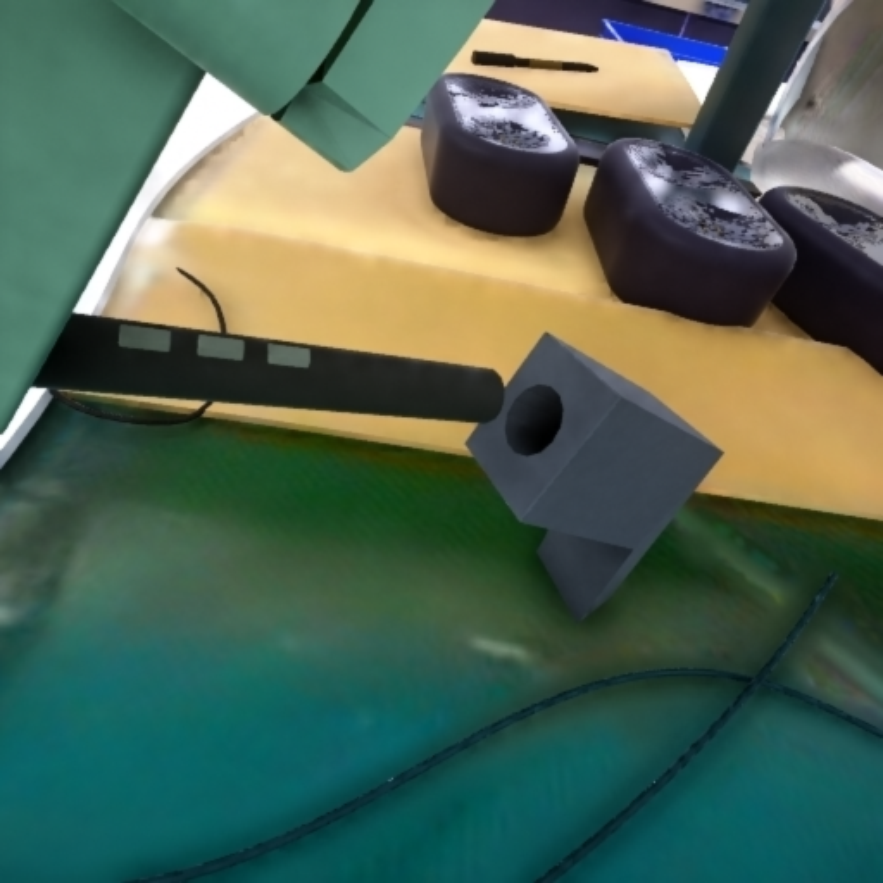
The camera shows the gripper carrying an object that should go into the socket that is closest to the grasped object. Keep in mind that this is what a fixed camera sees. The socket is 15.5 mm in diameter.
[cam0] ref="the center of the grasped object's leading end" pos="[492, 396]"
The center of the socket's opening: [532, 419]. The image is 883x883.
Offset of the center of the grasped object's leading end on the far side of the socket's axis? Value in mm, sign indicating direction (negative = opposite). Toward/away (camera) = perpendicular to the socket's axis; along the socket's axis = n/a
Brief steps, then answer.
Leading end at [492, 396], socket at [532, 419]
Gap along the axis ≈ 13.9 mm
Pushed straight in, it lands at [538, 416]
Its miss has a component of 4.4 px toward the camera
Scale that way ≈ 3.54 px/mm
Offset = 4.4 / 3.54 = 1.2 mm
Answer: -1.2

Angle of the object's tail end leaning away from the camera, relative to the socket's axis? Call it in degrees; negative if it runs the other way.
8

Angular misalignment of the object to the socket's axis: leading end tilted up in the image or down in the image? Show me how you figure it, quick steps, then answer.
Leading end at [492, 396]
50 mm back along its center line: [208, 366]
If it were straight, that would be at [236, 286]
The difference has a component of 87.7 px down in the image
At about 7.05 px/mm, that's 87.7 / 7.05 = 12.4 mm
Its tail end leans asin(12.4 / 50) = 14° that way, so its leading end points up in the image
Answer: Up

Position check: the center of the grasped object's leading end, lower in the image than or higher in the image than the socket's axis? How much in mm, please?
Higher, 1.1 mm

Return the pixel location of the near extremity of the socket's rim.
[558, 431]

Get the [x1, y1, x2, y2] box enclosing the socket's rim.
[505, 384, 562, 455]

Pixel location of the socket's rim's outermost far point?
[508, 409]

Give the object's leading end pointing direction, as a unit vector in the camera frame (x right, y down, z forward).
[0.89, 0.05, 0.46]

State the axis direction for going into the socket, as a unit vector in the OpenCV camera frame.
[0.75, 0.25, 0.62]

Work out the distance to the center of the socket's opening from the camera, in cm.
11.7 cm

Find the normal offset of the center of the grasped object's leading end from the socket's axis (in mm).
1.7 mm

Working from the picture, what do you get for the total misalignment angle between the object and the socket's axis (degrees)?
17°
